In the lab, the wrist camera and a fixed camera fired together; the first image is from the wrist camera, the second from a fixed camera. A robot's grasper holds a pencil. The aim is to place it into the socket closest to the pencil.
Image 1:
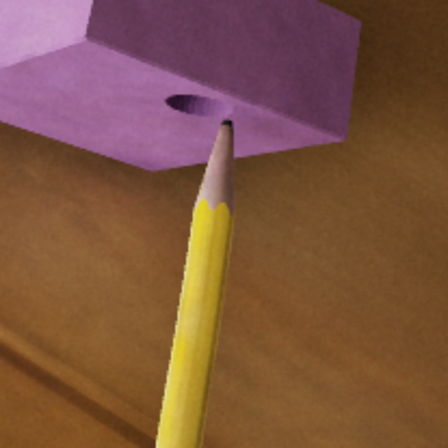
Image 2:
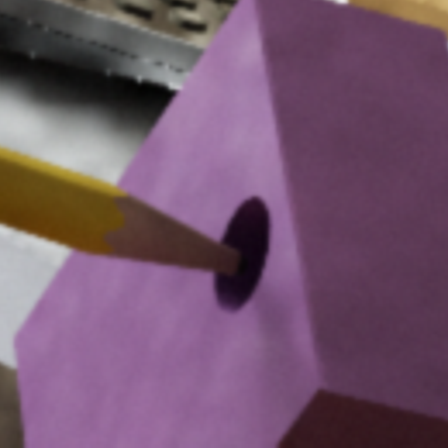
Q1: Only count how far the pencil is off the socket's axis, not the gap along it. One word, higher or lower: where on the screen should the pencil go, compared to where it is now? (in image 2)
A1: higher
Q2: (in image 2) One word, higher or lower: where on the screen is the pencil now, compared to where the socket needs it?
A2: lower
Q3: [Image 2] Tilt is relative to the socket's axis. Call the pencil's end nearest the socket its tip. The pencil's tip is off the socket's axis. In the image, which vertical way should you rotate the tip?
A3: Up
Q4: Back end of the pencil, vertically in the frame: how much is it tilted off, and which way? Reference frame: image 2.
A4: 4°, up
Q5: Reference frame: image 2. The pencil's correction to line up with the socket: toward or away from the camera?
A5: Away
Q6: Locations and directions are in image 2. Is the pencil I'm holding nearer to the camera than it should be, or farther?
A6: It's nearer than it should be.
